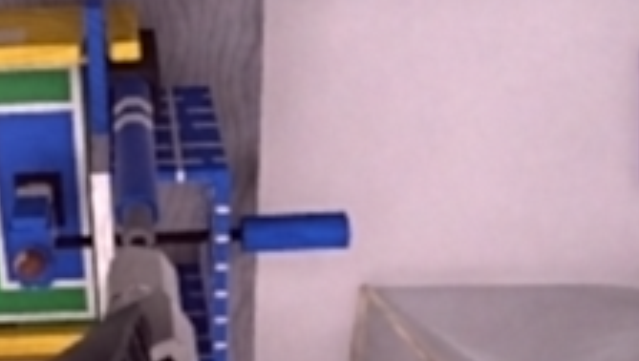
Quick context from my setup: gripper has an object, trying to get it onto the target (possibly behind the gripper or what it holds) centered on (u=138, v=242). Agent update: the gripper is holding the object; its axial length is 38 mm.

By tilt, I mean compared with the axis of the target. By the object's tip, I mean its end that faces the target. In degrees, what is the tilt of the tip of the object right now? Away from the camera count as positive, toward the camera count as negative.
+6.5°

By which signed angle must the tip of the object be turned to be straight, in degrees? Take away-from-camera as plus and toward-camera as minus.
-6.5°

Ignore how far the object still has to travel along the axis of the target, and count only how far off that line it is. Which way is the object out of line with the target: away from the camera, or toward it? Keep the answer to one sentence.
It is out of line toward the camera.

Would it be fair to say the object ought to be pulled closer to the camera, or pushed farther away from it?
pushed

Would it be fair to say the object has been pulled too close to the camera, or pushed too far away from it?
pulled
